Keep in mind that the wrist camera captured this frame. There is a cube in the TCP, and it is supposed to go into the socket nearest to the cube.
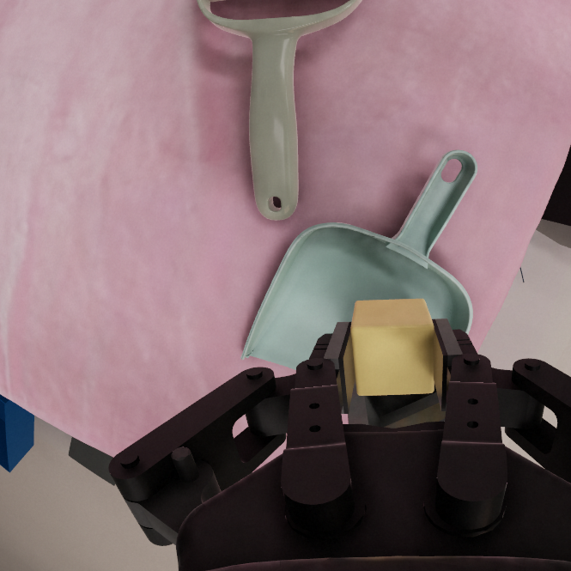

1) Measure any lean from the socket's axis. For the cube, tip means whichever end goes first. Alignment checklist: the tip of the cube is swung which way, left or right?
left
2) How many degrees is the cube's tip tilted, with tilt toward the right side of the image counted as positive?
-22°
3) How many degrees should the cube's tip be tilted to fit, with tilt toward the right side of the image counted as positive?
22°
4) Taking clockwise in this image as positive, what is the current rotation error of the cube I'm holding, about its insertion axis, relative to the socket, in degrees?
+7°
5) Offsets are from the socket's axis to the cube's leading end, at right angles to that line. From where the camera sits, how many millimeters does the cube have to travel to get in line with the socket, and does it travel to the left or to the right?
2 mm, to the left
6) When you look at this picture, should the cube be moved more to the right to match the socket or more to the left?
left
